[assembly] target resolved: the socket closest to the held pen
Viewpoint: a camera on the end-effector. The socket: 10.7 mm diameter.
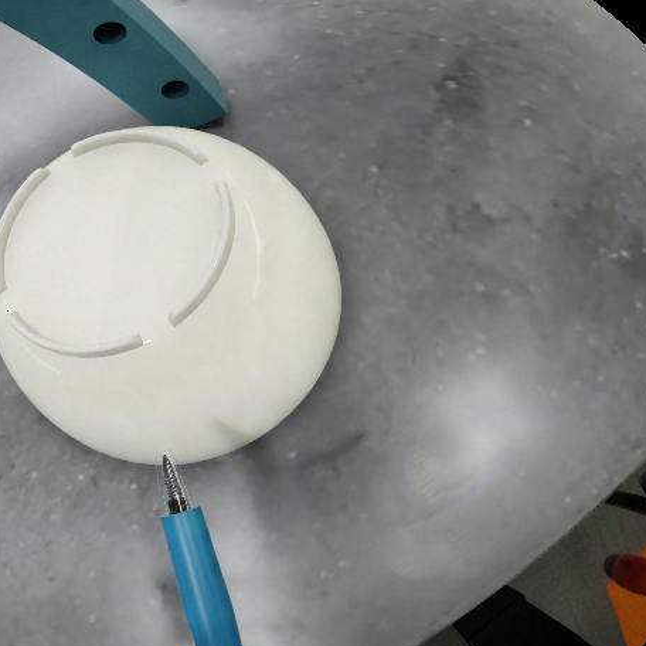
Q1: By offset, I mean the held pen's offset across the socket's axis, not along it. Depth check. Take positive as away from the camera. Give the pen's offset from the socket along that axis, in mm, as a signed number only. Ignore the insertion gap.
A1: +2.9
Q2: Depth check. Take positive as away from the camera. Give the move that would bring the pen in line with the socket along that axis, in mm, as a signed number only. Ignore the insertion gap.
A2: -2.9
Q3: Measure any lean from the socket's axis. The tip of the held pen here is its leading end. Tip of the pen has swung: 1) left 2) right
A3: 1
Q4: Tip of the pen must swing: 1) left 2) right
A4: 2
